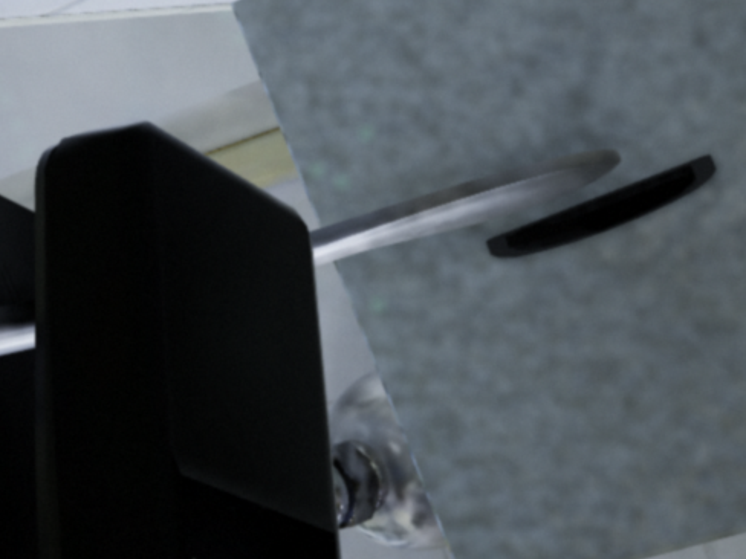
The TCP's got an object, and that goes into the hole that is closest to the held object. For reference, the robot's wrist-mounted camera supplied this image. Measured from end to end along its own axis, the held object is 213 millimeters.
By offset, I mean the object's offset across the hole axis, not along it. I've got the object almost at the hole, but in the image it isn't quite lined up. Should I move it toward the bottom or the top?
bottom
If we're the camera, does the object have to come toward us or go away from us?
toward us
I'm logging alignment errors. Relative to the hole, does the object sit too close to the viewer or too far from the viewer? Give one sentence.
It sits too far from the viewer.
